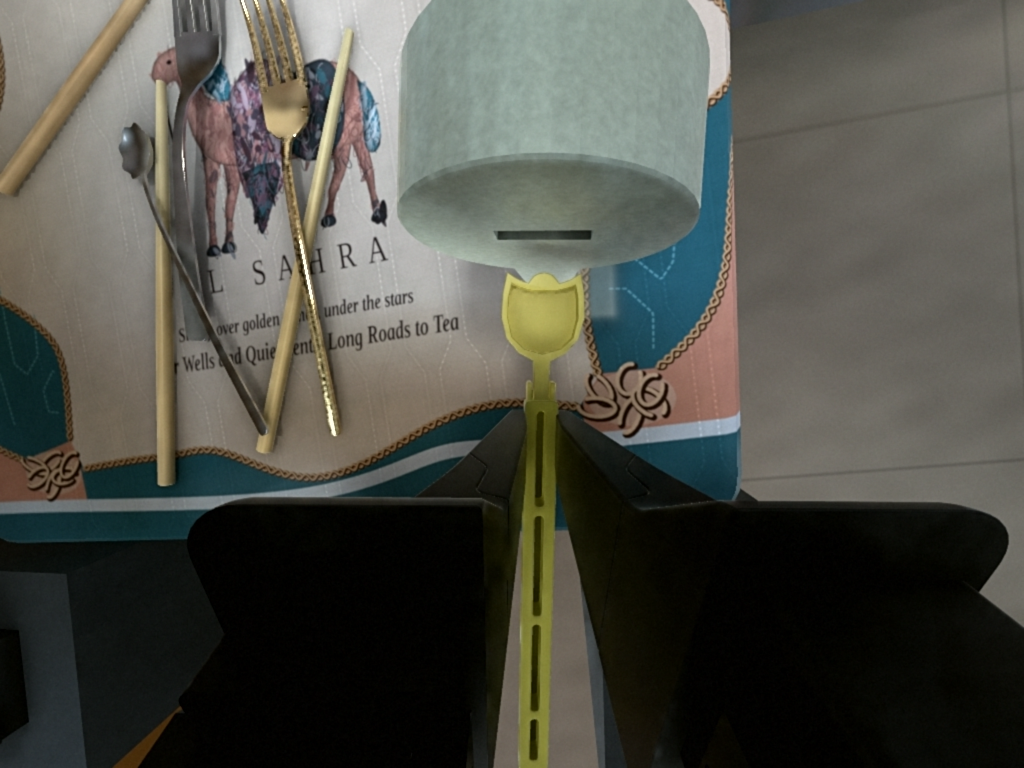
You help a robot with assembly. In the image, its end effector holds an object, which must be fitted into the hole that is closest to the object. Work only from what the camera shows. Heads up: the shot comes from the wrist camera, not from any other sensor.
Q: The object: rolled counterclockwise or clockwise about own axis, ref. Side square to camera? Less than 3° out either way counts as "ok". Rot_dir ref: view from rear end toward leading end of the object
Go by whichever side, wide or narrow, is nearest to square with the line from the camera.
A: Clockwise
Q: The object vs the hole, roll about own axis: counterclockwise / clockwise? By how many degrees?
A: Clockwise, 8°
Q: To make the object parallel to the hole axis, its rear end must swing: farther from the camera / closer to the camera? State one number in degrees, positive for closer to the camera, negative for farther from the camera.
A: +4
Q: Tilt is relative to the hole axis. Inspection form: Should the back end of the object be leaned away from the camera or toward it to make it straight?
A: The back end should be leaned 4° toward the camera.
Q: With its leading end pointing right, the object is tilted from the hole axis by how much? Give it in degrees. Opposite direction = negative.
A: -1
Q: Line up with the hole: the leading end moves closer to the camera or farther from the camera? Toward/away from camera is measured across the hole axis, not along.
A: Closer
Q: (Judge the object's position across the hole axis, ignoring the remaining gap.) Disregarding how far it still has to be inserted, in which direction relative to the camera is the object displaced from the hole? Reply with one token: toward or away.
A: away
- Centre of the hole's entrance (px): (543, 235)
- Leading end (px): (543, 273)
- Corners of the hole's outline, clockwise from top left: (493, 230), (593, 230), (591, 239), (497, 239)
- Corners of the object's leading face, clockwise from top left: (506, 271), (582, 273), (578, 275), (505, 274)
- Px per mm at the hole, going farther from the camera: 1.3
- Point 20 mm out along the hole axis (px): (539, 312)
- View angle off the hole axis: 71°
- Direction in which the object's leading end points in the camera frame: [0.01, -0.99, -0.13]
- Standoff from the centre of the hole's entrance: 8.8 mm
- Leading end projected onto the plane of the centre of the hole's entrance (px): (544, 241)
